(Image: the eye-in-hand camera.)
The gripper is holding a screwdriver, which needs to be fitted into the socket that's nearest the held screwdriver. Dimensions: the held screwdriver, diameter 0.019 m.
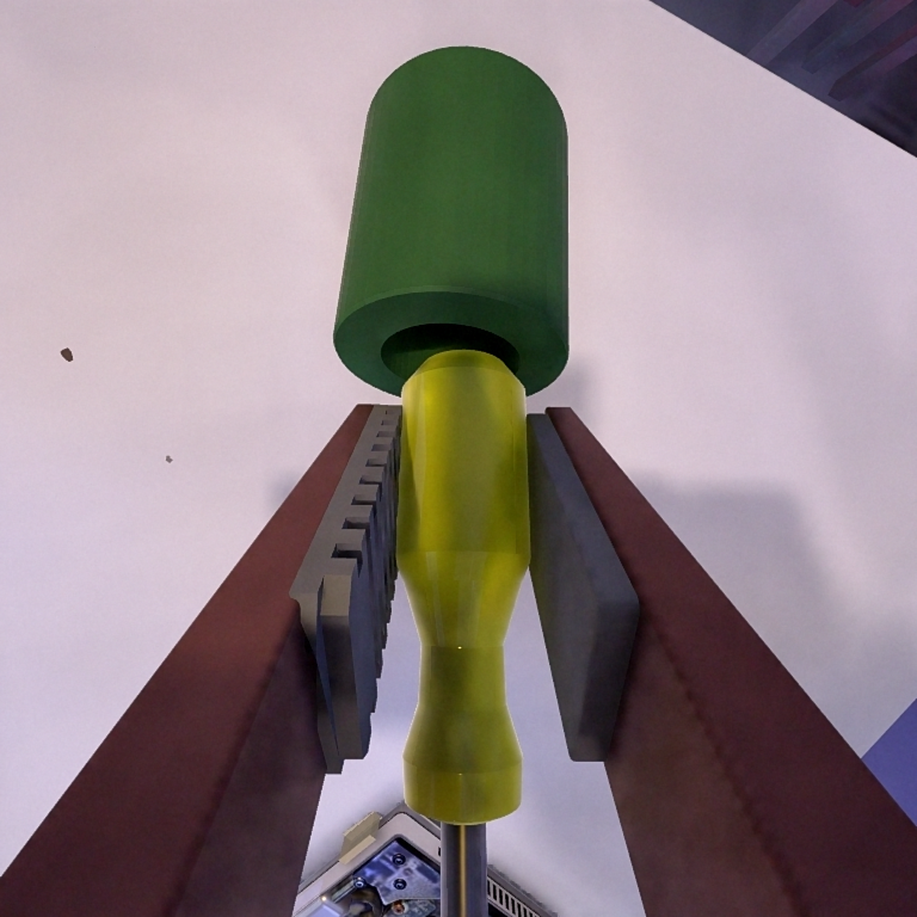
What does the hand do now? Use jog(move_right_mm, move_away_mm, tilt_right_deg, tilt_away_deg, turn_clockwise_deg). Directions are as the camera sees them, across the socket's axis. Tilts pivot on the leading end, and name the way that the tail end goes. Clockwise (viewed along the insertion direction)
jog(-2.1, -0.1, -3, 1, 0)
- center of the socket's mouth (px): (450, 361)
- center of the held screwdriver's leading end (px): (463, 370)
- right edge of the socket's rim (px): (519, 366)
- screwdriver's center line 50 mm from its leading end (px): (464, 729)
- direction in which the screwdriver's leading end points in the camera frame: [0.00, -0.95, 0.30]
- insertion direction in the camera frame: [0.06, -0.95, 0.29]
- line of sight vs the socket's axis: 62°
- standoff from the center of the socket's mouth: 1.2 mm
